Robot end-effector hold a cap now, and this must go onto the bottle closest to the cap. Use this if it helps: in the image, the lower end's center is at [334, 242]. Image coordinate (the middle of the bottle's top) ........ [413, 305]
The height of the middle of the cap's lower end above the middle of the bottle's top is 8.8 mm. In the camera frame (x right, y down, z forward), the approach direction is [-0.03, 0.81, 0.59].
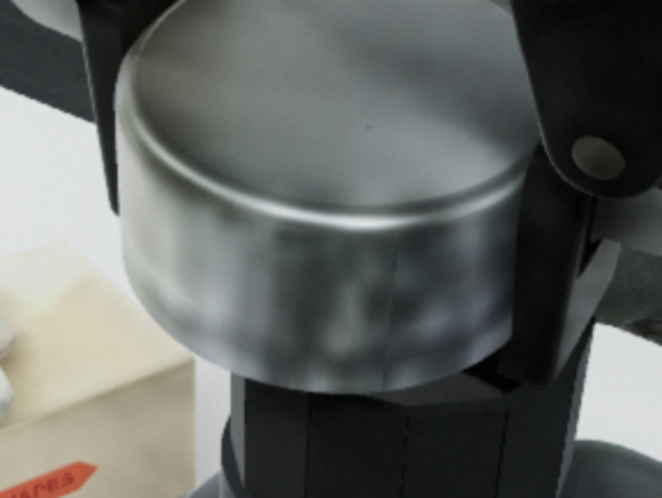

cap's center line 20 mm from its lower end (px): [344, 103]
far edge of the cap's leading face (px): [347, 115]
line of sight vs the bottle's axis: 56.2°
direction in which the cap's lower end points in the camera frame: [-0.04, 0.70, 0.71]
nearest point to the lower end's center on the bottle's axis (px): [419, 243]
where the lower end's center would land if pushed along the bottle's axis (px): [330, 304]

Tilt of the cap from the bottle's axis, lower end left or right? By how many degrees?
left, 1.1°

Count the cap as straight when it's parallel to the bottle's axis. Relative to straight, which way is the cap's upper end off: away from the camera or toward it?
Its upper end is off toward the camera.

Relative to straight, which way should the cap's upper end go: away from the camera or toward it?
Its upper end should go away from the camera.

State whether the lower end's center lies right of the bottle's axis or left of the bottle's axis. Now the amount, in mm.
left, 10.0 mm

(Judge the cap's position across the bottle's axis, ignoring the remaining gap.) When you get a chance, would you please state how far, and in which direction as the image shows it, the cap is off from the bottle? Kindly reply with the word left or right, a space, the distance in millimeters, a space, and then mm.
left 10.0 mm

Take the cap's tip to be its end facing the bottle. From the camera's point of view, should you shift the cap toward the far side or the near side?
The far side

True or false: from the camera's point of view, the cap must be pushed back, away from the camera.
True
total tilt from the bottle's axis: 9.2°
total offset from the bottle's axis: 10.1 mm
